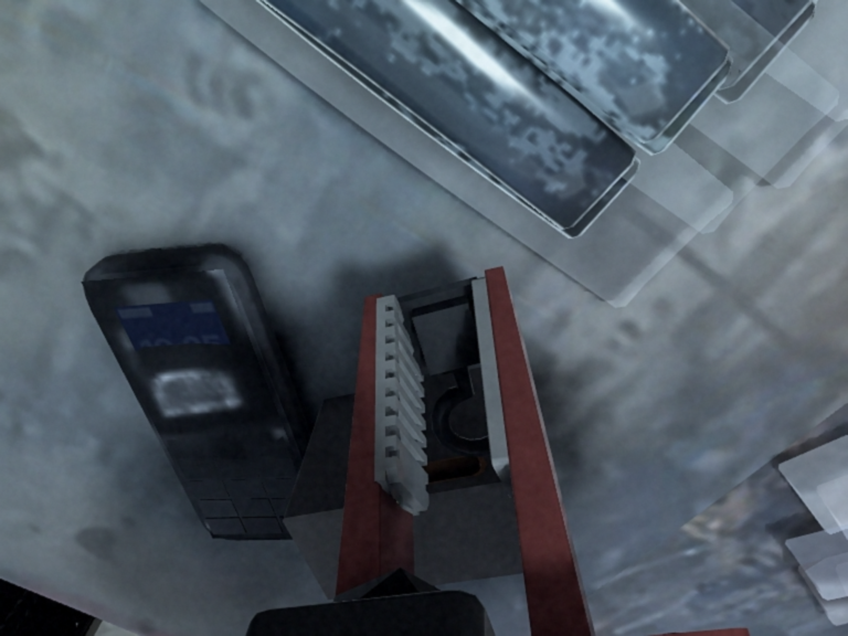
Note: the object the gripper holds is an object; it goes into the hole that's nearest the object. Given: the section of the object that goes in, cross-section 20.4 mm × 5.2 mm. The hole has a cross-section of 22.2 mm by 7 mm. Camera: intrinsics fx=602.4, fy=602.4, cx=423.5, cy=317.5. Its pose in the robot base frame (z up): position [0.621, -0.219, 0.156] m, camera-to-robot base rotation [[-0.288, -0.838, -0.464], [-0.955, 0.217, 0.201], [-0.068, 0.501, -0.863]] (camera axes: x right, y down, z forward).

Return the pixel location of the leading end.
(484, 455)

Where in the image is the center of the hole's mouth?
(439, 470)

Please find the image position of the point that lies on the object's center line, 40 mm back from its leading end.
(440, 305)

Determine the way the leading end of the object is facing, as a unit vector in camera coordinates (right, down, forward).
[0.27, 0.89, 0.36]

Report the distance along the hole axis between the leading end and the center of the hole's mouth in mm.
6.8 mm

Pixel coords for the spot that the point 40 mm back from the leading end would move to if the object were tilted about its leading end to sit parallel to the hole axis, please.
(438, 315)

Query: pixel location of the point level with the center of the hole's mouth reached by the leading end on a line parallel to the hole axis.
(491, 475)

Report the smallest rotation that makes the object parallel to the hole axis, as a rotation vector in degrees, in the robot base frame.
[0, -7, 0]

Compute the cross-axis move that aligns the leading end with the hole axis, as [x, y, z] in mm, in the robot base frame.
[0.0, 13.5, -4.6]

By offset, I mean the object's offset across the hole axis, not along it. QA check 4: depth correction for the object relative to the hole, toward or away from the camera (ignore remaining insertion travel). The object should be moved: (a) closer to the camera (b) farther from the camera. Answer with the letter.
b

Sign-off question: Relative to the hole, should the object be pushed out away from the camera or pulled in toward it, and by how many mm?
Out away from the camera, 7.9 mm

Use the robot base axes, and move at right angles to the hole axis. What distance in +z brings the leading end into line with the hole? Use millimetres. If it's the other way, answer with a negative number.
-4.6

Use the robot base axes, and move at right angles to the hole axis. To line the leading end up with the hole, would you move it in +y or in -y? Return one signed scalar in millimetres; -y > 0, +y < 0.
-13.5

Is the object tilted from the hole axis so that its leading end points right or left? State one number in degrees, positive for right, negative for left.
-1.9

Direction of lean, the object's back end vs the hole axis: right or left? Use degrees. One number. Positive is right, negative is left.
+1.9

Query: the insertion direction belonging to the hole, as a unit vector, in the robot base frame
[-1.00, 0.00, 0.00]

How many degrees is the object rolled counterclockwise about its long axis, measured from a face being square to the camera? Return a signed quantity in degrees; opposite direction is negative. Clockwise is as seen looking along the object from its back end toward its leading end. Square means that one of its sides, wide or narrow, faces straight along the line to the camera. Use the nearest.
-4.7

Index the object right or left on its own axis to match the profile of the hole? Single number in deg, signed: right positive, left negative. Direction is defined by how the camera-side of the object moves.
-5.5

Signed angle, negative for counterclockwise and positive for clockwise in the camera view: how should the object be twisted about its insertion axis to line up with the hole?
5.5°

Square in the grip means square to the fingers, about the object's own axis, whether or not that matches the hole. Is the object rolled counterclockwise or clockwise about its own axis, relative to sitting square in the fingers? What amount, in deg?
Counterclockwise, 6.6 deg

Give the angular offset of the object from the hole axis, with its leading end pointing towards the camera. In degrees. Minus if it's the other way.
+6.4

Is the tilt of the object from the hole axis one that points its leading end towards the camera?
Yes
